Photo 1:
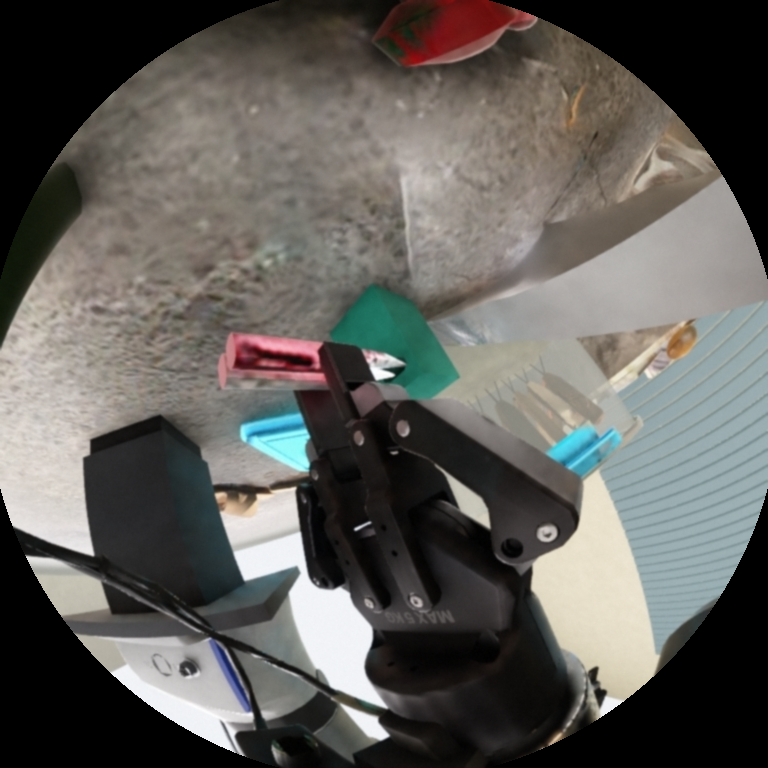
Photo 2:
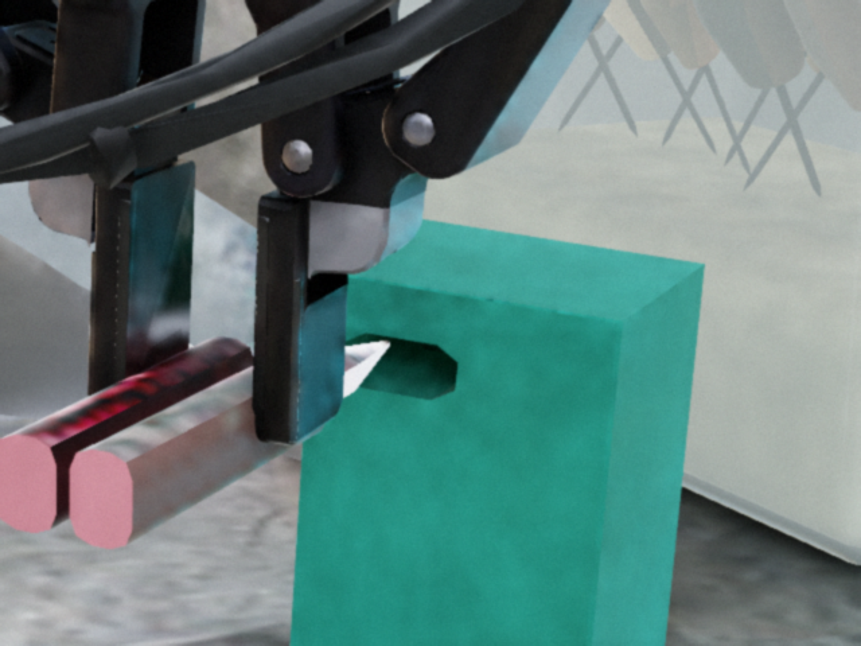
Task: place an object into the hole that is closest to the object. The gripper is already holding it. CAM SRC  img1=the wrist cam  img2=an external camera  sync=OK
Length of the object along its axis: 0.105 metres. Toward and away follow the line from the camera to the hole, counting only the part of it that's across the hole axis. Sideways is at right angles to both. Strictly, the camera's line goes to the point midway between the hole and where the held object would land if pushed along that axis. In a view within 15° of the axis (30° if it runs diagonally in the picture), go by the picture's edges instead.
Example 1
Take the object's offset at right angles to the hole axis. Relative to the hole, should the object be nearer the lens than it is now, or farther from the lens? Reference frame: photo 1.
Farther

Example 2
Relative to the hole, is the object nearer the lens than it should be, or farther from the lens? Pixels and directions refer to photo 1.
Nearer
